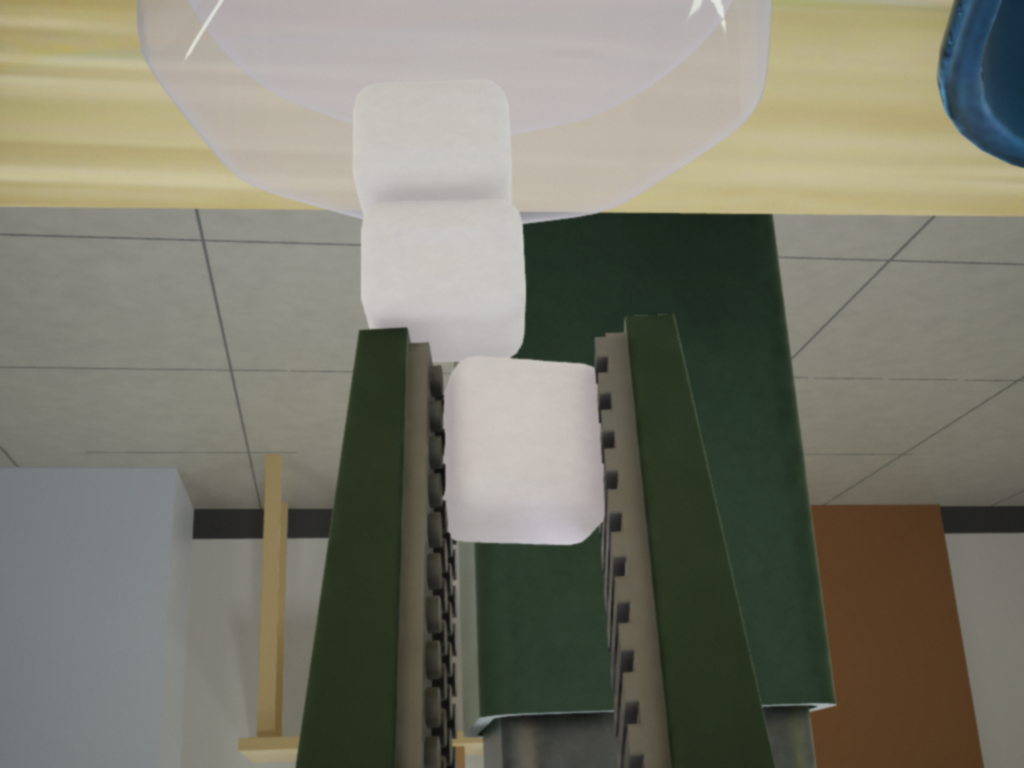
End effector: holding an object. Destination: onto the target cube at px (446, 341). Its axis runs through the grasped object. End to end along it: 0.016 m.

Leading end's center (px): [521, 379]
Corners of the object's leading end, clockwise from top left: [455, 346], [610, 356], [579, 410], [437, 401]
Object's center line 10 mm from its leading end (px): [524, 469]
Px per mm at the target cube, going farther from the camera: 3.7
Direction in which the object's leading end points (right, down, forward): [-0.03, -0.89, 0.46]
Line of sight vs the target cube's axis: 68°
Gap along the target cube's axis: 3 mm
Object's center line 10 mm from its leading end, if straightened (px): [525, 473]
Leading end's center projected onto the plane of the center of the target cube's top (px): [519, 348]
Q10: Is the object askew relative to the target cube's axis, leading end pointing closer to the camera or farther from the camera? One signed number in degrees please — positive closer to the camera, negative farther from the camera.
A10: -7
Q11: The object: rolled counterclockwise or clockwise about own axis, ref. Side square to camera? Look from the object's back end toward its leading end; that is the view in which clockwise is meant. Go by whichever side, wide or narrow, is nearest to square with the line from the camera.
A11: Clockwise
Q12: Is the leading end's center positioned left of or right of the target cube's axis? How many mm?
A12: 7 mm right
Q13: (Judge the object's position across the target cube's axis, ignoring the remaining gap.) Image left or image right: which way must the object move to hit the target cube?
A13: Image left
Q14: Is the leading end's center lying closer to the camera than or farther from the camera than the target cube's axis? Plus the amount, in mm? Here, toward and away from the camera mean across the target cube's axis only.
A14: 3 mm farther
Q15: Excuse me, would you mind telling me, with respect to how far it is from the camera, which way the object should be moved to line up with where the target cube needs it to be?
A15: Nearer the camera
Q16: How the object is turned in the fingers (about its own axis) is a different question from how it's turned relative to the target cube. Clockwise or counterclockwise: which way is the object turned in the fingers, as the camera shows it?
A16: clockwise
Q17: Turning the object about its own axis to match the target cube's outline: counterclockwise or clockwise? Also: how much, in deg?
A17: 11° counterclockwise
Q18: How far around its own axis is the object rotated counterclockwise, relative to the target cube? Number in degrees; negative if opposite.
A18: -11
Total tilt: 7°
